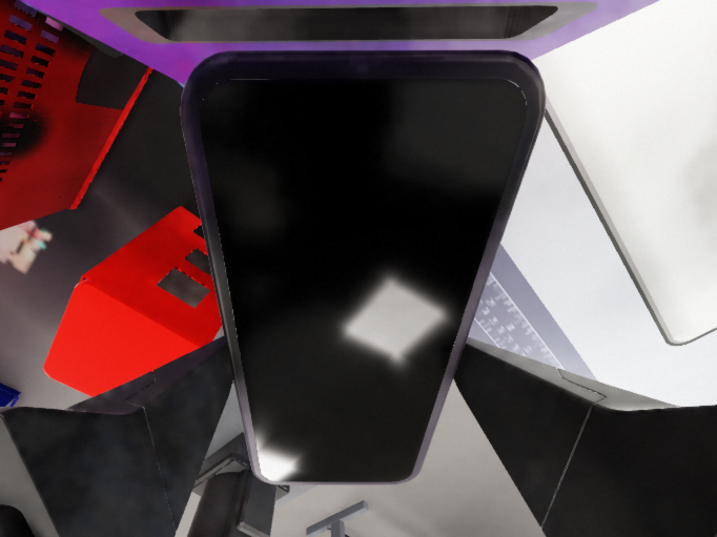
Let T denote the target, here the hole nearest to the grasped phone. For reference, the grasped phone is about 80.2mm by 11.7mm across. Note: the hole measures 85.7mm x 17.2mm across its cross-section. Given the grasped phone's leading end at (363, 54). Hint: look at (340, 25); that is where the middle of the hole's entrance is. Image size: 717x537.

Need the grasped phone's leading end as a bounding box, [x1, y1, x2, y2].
[198, 46, 538, 60]
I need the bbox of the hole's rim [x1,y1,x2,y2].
[127, 5, 567, 41]
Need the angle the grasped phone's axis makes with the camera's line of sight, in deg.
80°
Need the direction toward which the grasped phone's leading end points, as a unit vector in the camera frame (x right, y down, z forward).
[0.00, -0.86, -0.51]
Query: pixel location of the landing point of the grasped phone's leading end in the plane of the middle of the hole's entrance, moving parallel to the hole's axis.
(366, 11)
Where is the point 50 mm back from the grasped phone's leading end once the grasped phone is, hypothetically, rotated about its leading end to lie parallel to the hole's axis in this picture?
(349, 275)
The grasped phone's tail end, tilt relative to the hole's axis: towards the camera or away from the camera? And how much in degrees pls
away, 4°
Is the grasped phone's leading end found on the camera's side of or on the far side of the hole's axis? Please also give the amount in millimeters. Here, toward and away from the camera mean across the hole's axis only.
camera's side, 6.4 mm
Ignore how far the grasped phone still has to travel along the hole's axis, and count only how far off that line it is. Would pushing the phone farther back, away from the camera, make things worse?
No
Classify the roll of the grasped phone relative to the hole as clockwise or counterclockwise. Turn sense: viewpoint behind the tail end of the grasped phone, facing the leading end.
clockwise
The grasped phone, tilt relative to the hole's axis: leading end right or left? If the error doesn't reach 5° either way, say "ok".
ok
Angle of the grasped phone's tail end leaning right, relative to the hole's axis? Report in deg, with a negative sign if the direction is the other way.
0
